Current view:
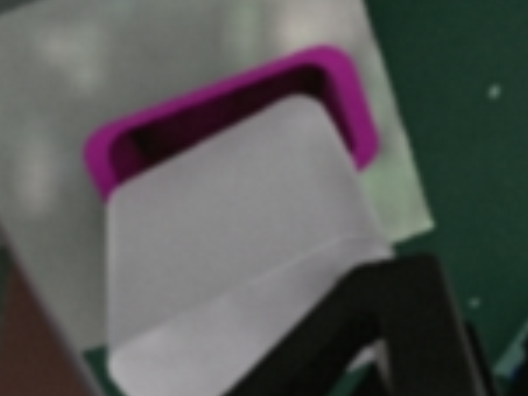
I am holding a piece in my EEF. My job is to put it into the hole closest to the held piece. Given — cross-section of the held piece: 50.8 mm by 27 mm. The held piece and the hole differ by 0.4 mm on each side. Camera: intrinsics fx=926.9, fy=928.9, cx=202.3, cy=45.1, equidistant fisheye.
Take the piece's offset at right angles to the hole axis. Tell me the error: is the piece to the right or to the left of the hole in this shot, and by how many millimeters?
To the left, 2 millimeters
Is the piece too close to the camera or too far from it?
Too far
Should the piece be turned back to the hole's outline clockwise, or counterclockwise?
clockwise
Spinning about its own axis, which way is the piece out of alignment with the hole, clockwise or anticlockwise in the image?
It's out anticlockwise.
